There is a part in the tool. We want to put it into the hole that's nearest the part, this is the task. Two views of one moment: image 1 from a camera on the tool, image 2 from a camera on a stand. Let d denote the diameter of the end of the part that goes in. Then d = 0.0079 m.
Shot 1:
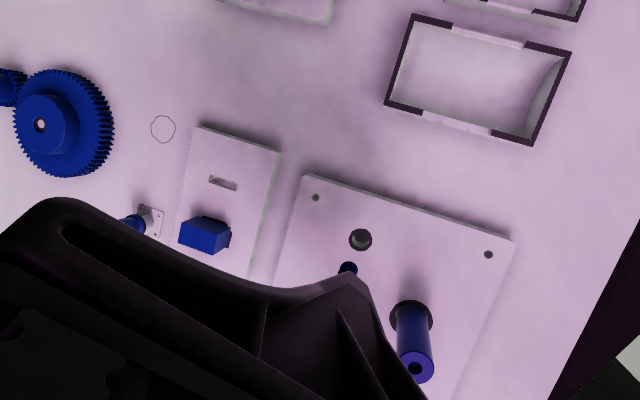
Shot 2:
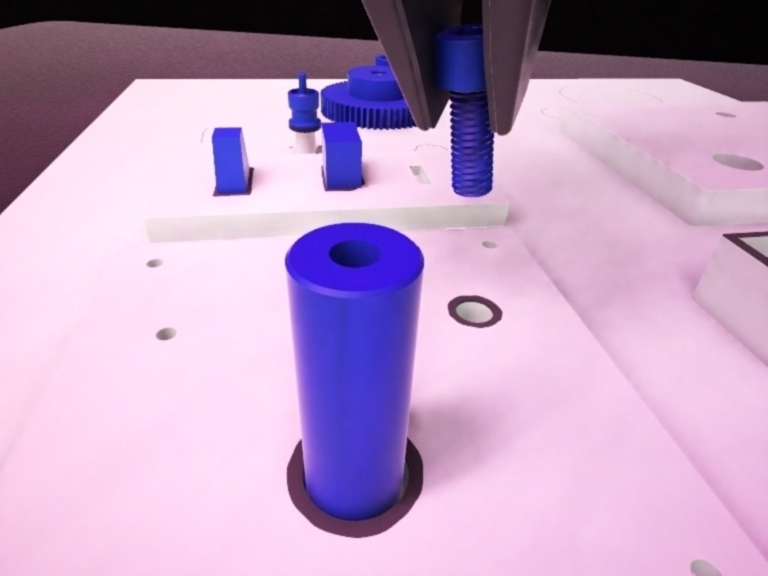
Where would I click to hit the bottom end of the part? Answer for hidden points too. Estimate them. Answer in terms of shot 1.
(349, 268)
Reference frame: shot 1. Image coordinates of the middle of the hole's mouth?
(360, 240)
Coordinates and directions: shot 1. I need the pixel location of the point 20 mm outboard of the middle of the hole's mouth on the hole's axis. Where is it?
(356, 251)
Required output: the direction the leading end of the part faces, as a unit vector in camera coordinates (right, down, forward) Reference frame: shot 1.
[0.24, -0.31, 0.92]
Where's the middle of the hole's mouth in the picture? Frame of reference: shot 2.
(474, 310)
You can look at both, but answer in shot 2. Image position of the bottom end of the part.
(472, 188)
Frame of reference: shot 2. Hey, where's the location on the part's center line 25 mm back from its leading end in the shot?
(472, 49)
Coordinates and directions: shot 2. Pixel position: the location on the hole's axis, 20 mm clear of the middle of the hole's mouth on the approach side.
(488, 235)
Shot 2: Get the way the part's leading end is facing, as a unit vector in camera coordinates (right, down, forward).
[0.10, 0.79, 0.60]
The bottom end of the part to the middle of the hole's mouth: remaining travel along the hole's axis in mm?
31 mm
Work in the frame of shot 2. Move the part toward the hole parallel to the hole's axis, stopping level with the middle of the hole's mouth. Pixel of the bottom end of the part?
(453, 310)
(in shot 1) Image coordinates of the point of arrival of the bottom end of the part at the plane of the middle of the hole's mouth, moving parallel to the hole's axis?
(356, 248)
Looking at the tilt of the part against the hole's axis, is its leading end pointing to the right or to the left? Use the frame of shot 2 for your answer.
right
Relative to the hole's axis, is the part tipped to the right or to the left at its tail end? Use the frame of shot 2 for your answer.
left
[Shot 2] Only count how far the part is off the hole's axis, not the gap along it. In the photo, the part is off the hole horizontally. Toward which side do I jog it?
The right side
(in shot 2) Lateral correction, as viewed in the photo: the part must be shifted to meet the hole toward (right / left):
Right
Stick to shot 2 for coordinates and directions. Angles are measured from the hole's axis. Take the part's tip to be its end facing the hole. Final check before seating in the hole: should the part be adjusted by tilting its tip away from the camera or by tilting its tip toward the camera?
It should be adjusted by tilting its tip 4° toward the camera.
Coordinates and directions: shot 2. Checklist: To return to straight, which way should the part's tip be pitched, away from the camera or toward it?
The tip should be pitched 4° toward the camera.
